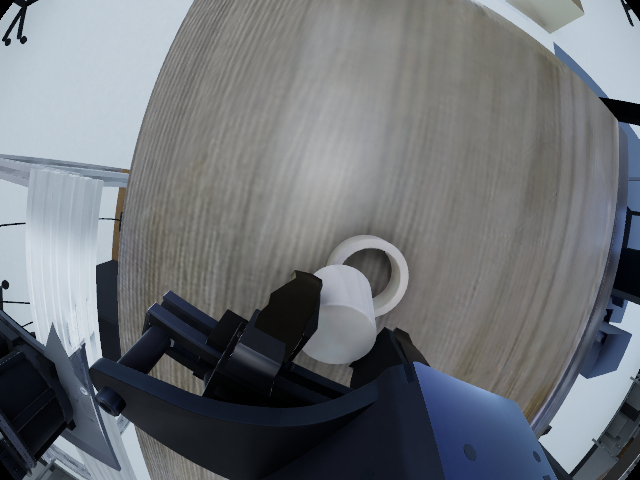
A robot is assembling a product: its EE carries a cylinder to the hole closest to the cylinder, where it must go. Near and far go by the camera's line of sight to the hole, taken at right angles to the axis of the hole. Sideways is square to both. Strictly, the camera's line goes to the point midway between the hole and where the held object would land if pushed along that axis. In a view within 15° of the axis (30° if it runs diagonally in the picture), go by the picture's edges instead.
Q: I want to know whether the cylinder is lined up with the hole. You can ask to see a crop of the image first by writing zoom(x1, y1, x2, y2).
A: zoom(230, 210, 470, 450)
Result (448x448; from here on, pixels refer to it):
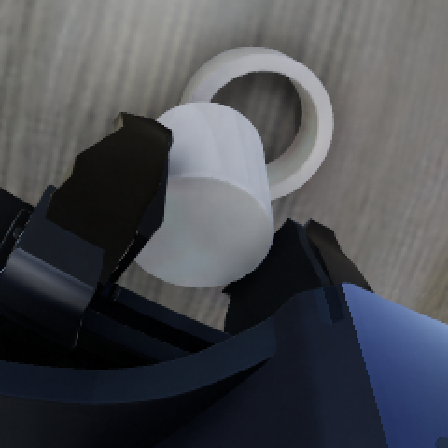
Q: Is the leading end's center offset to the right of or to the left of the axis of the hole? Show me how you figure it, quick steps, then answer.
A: Leading end at (202, 156), hole at (261, 132)
Gap along the axis ≈ 9.0 mm
Pushed straight in, it lands at (198, 144)
Its miss has a component of 60.3 px to the left
Scale that way ≈ 3.89 px/mm
Offset = 60.3 / 3.89 = 15.5 mm
Final answer: Left
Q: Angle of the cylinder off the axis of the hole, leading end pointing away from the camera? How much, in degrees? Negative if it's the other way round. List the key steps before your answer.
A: Leading end at (202, 156)
30 mm back along its center line: (197, 237)
If it were straight, that would be at (222, 210)
The difference has a component of 13.6 px further from the camera
At about 4.71 px/mm, that's 13.6 / 4.71 = 2.9 mm
Its tail end leans asin(2.9 / 30) = 6° that way, so its leading end points nearer to the camera
Final answer: -6
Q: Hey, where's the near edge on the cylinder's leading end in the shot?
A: (171, 108)
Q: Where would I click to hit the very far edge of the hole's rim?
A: (287, 179)
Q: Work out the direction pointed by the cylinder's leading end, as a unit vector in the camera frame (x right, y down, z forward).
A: [0.10, -0.34, 0.94]
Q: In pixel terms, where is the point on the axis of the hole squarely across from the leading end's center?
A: (269, 142)
